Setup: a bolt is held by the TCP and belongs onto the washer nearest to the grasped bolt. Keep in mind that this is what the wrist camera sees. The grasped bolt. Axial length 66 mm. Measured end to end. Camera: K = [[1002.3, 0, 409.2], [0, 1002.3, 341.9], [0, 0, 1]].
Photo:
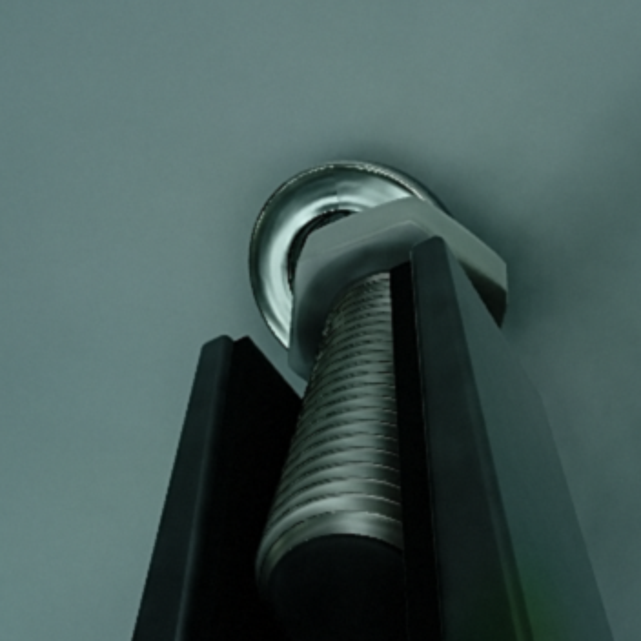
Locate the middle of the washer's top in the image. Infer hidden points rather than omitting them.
(350, 277)
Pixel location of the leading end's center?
(400, 296)
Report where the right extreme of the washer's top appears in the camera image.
(461, 287)
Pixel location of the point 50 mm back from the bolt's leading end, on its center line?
(367, 496)
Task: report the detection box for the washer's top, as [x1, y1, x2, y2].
[246, 163, 460, 384]
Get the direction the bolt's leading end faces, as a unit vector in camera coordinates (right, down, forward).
[0.06, -0.47, 0.88]
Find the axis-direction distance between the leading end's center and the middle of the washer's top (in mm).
5 mm
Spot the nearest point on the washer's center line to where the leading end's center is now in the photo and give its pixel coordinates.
(337, 286)
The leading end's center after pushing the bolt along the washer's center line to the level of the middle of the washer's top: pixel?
(411, 287)
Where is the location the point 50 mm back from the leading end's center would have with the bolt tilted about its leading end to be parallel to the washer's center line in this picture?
(247, 423)
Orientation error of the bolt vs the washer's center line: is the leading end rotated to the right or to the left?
left
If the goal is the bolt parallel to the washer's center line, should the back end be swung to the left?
yes
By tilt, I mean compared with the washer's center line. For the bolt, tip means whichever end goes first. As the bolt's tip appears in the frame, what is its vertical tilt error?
Tip tilted up
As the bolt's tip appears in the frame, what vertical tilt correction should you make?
Tip tilted down
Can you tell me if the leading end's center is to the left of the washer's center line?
no
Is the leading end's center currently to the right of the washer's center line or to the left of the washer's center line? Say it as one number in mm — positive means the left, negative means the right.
-10
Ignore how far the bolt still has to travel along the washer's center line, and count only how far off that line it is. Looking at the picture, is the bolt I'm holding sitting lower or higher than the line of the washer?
lower
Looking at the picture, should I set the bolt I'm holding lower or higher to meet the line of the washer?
higher
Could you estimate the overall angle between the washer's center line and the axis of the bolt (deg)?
17°
